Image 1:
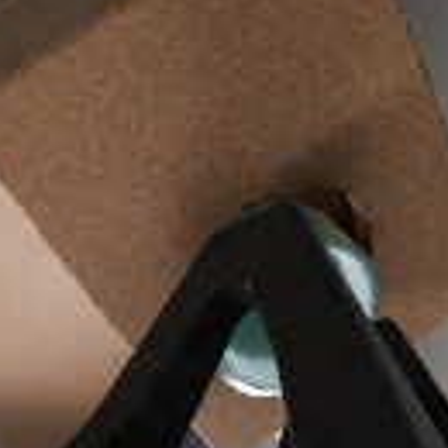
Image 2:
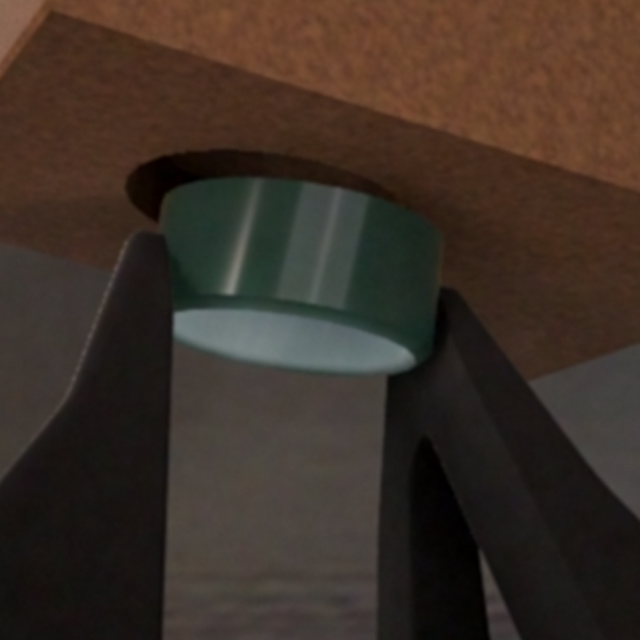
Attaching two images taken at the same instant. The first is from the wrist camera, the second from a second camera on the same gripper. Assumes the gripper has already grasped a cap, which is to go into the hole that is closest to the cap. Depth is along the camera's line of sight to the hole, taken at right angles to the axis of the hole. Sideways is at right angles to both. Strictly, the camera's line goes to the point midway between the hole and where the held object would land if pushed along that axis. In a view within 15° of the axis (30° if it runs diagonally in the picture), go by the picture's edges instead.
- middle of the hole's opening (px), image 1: (291, 265)
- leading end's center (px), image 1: (266, 283)
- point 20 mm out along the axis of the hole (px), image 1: (344, 337)
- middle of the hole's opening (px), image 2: (268, 208)
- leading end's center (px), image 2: (301, 225)
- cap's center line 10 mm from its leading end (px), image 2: (288, 324)
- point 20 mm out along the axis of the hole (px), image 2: (241, 402)
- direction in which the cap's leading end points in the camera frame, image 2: [0.15, -0.91, 0.37]
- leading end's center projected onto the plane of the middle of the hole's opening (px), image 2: (305, 199)
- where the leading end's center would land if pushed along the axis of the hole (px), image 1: (260, 274)
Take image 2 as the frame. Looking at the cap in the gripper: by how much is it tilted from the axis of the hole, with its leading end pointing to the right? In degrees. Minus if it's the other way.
0
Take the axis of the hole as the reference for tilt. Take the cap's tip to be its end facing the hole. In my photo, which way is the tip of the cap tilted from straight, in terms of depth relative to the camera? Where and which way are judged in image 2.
Toward the camera
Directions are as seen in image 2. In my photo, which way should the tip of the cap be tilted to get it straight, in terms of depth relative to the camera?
Away from the camera
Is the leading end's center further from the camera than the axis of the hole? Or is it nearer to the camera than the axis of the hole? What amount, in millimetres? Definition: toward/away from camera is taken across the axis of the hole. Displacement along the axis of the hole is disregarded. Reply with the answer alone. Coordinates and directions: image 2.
nearer, 3.9 mm
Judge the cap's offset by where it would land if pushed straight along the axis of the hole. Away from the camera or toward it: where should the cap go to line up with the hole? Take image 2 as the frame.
Away from it
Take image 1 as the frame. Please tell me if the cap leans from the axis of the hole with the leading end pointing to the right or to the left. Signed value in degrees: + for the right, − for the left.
-4
